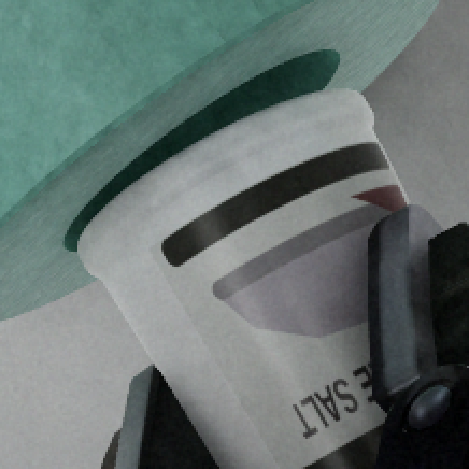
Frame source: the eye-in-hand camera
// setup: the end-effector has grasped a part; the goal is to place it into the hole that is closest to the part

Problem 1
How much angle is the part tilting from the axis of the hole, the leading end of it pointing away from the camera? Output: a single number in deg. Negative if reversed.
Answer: 1

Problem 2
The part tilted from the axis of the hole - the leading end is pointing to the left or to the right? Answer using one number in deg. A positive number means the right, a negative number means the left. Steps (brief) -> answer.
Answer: Leading end at (218, 170)
30 mm back along its center line: (325, 364)
If it were straight, that would be at (347, 350)
The difference has a component of 25.5 px to the left
At about 7.52 px/mm, that's 25.5 / 7.52 = 3.4 mm
Its tail end leans asin(3.4 / 30) = 7° that way, so its leading end points to the right
Answer: 7

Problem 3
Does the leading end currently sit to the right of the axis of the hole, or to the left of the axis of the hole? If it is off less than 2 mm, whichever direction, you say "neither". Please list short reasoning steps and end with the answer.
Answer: Leading end at (218, 170), hole at (204, 153)
Gap along the axis ≈ 2.4 mm
Pushed straight in, it lands at (208, 156)
Its miss has a component of 2.1 px to the right
Scale that way ≈ 7.42 px/mm
Offset = 2.1 / 7.42 = 0.3 mm
Answer: neither

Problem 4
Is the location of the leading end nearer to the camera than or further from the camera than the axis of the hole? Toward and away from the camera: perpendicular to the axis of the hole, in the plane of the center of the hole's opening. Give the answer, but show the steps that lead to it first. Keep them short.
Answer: Leading end at (218, 170), hole at (204, 153)
Gap along the axis ≈ 2.4 mm
Pushed straight in, it lands at (208, 156)
Its miss has a component of 4.7 px further from the camera
Scale that way ≈ 1.48 px/mm
Offset = 4.7 / 1.48 = 3.2 mm
Answer: further

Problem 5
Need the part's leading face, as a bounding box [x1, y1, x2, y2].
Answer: [72, 83, 360, 251]

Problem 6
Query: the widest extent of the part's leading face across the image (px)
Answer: 324

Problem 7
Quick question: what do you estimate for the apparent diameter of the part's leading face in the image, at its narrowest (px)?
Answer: 68

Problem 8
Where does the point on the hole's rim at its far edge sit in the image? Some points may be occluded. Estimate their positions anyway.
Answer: (222, 178)

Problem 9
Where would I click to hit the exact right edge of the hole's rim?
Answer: (342, 55)

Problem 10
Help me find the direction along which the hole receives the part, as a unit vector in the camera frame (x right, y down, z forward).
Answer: [-0.58, -0.81, 0.12]

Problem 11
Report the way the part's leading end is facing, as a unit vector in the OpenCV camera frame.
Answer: [-0.48, -0.87, 0.14]

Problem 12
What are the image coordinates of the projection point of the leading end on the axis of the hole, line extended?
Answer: (214, 167)
